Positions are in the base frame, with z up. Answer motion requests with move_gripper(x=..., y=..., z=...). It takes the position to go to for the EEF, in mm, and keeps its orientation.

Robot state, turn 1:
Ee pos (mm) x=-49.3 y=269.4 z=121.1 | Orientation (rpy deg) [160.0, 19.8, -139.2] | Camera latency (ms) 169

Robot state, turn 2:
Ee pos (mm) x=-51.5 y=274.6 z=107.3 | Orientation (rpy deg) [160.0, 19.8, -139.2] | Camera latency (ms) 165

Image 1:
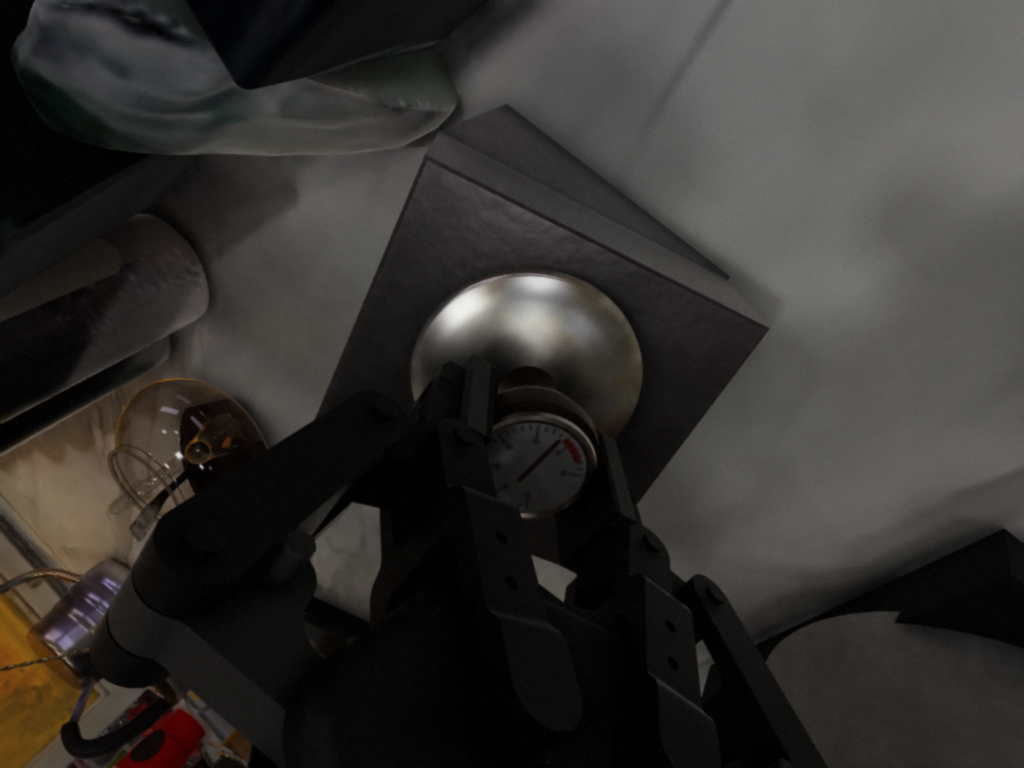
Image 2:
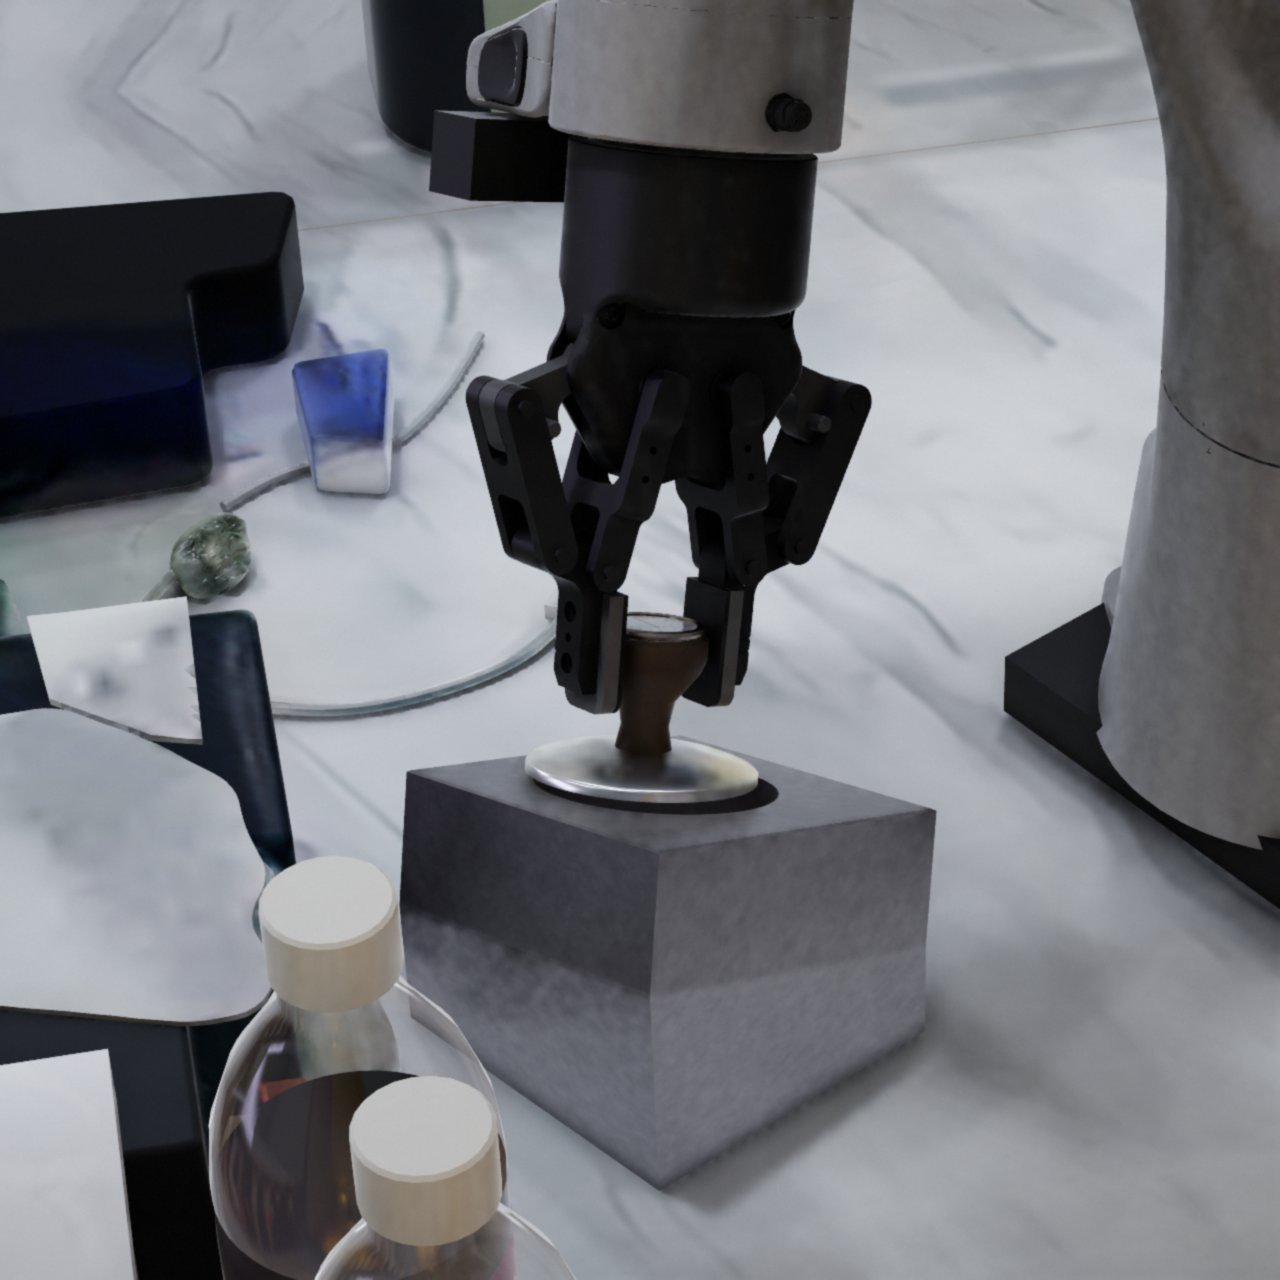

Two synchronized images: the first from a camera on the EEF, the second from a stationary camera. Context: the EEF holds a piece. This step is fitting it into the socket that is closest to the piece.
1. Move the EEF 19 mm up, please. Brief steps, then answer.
Now at x=-51.5 y=274.6 z=107.3
Move by x=0.0 y=0.0 z=19.0
x: -51.5 + 0.0 = -51.5
y: 274.6 + 0.0 = 274.6
z: 107.3 + 19.0 = 126.3
Answer: move_gripper(x=-51.5, y=274.6, z=126.3)
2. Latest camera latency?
165 ms
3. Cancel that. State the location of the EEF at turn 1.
x=-49.3 y=269.4 z=121.1
